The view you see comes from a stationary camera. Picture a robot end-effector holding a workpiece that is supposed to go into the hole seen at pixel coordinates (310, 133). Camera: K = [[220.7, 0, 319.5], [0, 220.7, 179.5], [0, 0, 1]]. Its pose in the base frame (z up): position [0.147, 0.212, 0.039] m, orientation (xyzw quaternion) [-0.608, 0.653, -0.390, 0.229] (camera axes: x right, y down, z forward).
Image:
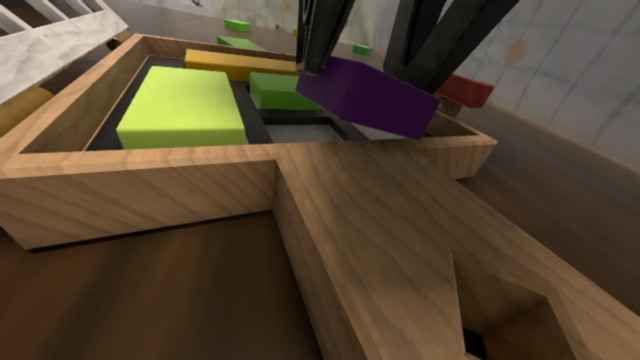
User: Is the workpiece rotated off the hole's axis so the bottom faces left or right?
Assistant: left
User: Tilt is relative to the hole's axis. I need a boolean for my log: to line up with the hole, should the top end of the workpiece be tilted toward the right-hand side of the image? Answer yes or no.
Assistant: no
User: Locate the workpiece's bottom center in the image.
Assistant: (354, 115)
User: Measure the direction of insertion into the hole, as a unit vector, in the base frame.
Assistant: [0.00, 0.00, -1.00]
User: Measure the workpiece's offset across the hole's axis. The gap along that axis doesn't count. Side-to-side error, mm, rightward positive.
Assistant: 12 mm
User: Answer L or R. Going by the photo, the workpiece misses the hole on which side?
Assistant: R
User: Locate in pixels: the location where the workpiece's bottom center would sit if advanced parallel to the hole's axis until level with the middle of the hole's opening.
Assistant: (342, 156)
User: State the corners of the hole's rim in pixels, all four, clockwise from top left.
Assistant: (259, 116), (329, 116), (367, 152), (281, 158)
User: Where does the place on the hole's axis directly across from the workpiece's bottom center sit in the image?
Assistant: (316, 95)
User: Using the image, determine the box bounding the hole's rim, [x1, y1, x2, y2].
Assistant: [259, 116, 367, 158]
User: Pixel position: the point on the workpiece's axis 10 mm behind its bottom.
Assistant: (368, 78)
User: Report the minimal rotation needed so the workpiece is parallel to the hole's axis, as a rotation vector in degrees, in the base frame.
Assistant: [-11, -10, 0]
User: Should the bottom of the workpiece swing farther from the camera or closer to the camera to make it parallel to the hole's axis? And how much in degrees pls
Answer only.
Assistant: 12.2° farther
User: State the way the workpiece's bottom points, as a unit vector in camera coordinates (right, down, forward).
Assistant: [-0.32, 0.86, 0.40]
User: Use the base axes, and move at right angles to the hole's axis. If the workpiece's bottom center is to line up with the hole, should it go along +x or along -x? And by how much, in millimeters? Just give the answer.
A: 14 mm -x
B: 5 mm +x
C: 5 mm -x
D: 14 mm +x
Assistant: D
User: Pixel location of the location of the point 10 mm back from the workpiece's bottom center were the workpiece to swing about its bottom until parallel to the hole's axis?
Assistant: (364, 77)
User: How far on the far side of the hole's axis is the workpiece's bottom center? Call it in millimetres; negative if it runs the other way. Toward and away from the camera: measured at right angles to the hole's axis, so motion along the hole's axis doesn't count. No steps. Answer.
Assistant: -11
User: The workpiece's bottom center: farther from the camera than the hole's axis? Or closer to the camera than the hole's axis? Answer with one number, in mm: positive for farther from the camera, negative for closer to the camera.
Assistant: -11
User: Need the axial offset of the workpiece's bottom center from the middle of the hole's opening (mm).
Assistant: 14
